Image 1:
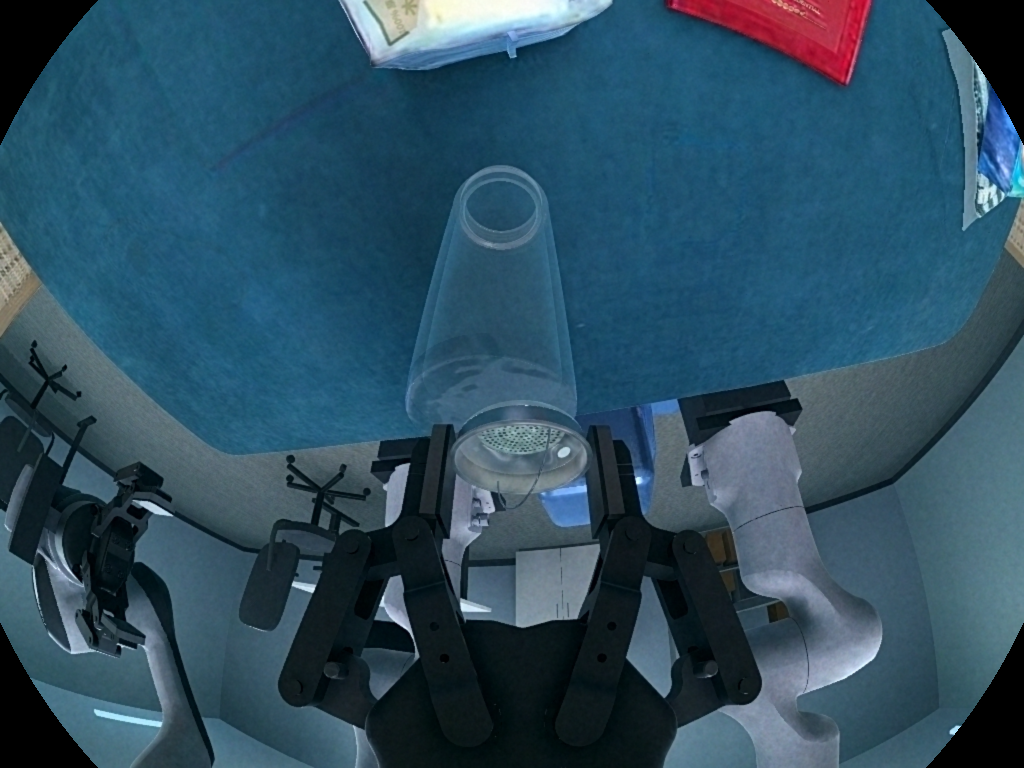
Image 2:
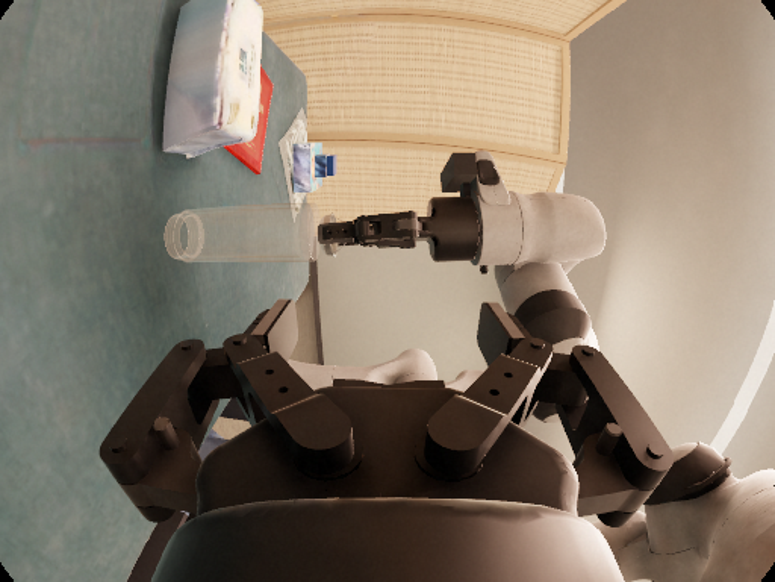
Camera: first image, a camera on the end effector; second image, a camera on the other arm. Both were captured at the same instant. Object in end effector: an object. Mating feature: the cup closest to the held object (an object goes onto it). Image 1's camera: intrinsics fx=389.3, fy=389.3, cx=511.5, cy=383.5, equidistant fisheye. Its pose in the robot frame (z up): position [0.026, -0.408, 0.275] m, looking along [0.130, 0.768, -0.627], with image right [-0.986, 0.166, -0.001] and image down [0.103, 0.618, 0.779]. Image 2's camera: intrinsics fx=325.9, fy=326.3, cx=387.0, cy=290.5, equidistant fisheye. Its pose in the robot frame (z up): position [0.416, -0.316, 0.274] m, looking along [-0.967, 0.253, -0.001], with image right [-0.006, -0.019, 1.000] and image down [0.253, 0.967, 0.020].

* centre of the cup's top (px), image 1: [490, 414]
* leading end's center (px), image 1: [520, 429]
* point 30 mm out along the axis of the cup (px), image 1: [487, 486]
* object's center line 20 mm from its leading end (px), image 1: [521, 476]
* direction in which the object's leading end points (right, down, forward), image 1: [0.00, -0.75, 0.67]
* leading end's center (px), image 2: [321, 235]
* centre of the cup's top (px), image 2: [315, 232]
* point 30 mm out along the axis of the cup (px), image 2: [341, 232]
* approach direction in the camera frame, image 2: [-1.00, -0.02, 0.00]
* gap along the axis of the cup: 5.1 mm
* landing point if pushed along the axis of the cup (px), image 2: [317, 235]
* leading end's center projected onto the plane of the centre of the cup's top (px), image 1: [520, 418]
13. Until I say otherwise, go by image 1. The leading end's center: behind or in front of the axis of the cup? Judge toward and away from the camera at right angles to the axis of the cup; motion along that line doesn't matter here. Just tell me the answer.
behind
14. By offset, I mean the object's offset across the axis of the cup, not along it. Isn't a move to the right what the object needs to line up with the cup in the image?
No
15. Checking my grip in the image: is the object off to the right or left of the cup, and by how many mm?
Right, 11.6 mm
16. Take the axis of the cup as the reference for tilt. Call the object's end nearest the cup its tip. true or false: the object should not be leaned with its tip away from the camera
true
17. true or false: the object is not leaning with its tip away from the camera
false
